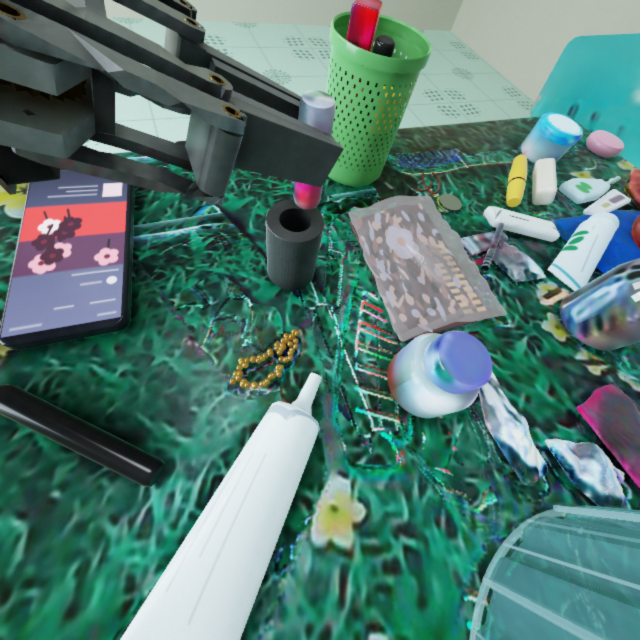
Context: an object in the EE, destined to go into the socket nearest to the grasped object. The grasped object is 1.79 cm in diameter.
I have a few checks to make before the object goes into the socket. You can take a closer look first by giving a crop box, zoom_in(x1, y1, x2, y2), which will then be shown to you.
zoom_in(240, 90, 440, 290)
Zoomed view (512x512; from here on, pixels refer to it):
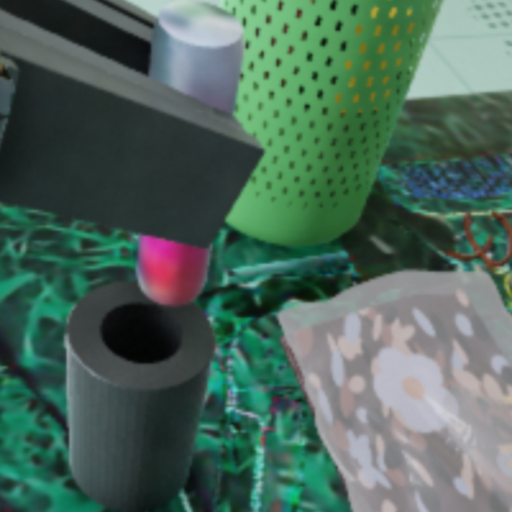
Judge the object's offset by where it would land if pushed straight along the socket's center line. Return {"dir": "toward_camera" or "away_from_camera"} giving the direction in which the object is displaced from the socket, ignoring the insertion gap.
{"dir": "away_from_camera"}
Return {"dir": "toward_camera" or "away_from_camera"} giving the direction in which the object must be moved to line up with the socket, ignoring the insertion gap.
{"dir": "toward_camera"}
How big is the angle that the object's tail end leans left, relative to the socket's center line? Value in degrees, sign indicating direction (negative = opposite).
0
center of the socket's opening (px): [142, 332]
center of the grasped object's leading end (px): [170, 284]
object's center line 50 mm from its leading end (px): [194, 75]
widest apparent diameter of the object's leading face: 65 px
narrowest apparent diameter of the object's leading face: 44 px
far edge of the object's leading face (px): [172, 262]
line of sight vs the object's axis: 51°
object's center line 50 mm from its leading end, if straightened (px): [196, 76]
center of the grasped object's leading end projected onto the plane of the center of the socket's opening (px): [167, 309]
